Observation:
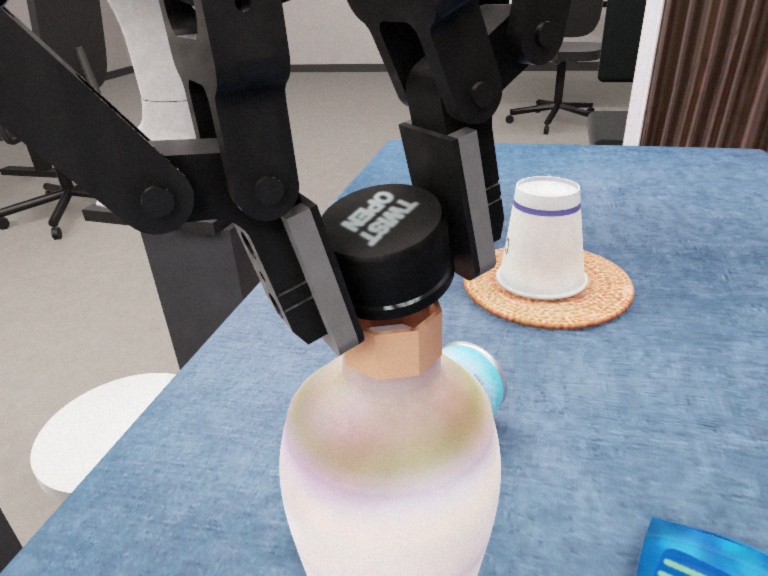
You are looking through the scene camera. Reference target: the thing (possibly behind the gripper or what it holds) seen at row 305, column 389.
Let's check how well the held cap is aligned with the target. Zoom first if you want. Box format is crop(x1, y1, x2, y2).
crop(280, 170, 500, 390)
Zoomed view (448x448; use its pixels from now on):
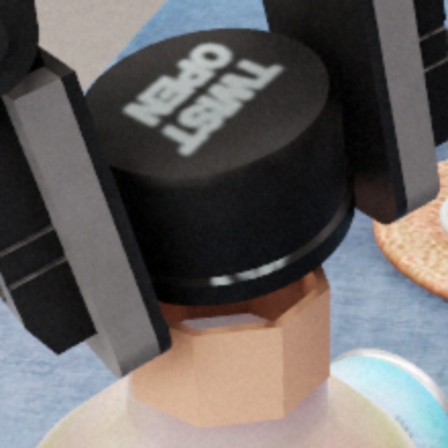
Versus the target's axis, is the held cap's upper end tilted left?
yes
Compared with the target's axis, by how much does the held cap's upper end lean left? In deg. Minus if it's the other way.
7
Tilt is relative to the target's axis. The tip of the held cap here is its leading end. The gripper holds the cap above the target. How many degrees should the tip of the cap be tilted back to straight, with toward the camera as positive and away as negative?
+11°
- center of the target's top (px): (223, 276)
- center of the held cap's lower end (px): (222, 211)
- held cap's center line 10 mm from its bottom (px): (208, 147)
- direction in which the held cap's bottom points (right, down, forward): [0.17, 0.74, 0.65]
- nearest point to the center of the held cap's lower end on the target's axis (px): (220, 212)
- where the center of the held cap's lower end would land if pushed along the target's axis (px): (225, 275)
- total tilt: 13°
